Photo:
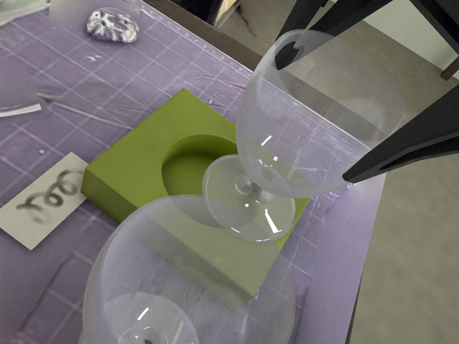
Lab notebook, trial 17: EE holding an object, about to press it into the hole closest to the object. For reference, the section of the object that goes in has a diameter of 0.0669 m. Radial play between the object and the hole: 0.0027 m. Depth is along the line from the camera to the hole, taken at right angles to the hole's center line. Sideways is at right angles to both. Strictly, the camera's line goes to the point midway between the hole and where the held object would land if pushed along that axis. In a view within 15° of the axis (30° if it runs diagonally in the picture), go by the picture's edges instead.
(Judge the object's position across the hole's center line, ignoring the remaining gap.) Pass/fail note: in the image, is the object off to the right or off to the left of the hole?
Off to the right

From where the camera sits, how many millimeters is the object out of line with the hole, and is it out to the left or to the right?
24.7 mm, to the right
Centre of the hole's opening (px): (216, 178)
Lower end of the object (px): (249, 196)
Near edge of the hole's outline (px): (187, 215)
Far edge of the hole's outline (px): (240, 146)
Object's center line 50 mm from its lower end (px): (285, 150)
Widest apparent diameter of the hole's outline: 112 px
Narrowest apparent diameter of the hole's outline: 86 px
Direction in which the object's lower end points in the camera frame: [-0.37, 0.56, 0.74]
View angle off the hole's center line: 40 degrees
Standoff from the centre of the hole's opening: 0.3 mm
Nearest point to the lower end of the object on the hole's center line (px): (216, 178)
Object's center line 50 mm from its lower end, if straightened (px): (285, 151)
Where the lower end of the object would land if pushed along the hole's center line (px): (249, 196)
